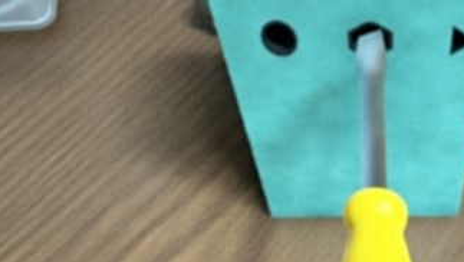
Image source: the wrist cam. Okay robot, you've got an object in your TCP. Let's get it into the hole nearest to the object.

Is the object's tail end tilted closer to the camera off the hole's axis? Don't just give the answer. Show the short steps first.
Leading end at (370, 34)
50 mm back along its center line: (375, 226)
If it were straight, that would be at (375, 221)
The difference has a component of 5.7 px farther from the camera
At about 3.52 px/mm, that's 5.7 / 3.52 = 1.6 mm
Its tail end leans asin(1.6 / 50) = 2° that way, so its leading end points closer to the camera
Answer: No
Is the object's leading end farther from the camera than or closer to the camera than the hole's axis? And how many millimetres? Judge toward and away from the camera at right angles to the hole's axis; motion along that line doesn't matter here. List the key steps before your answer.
Leading end at (370, 34), hole at (370, 40)
Gap along the axis ≈ 8.4 mm
Pushed straight in, it lands at (369, 8)
Its miss has a component of 31.5 px closer to the camera
Scale that way ≈ 4.42 px/mm
Offset = 31.5 / 4.42 = 7.1 mm
Answer: Closer, 7.1 mm
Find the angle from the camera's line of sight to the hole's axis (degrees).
35°
